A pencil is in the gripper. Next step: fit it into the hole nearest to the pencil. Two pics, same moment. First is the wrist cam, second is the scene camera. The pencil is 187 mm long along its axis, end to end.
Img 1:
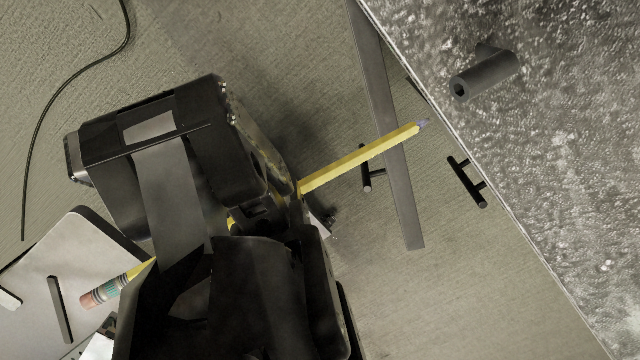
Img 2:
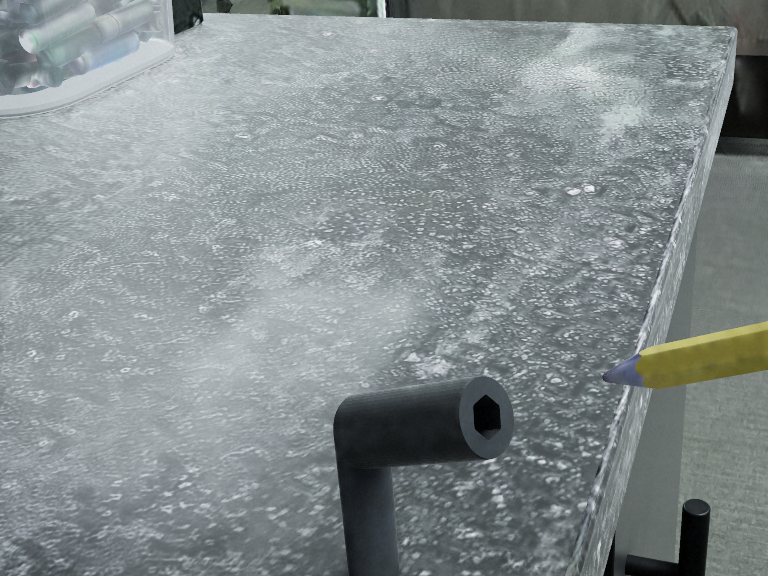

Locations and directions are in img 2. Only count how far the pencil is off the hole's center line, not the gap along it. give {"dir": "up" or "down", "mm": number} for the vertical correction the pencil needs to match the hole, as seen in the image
{"dir": "down", "mm": 4.7}
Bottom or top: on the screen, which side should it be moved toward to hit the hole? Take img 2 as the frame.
bottom
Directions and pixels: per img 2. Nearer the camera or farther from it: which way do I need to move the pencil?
Nearer the camera.
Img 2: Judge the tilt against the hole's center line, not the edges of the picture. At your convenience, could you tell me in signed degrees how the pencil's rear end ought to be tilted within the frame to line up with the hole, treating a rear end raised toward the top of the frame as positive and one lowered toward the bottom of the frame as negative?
-2.8°
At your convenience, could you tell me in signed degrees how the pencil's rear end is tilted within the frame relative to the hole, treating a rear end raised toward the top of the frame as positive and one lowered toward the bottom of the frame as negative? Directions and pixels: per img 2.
+2.8°
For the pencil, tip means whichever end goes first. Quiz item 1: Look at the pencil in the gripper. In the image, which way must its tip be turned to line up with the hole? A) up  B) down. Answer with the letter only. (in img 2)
A
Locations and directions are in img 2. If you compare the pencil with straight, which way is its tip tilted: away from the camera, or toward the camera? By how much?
Away from the camera, 4.9 degrees
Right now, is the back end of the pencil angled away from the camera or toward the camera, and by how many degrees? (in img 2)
Toward the camera, 4.9 degrees
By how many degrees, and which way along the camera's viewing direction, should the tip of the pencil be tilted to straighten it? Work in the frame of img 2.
4.9° toward the camera
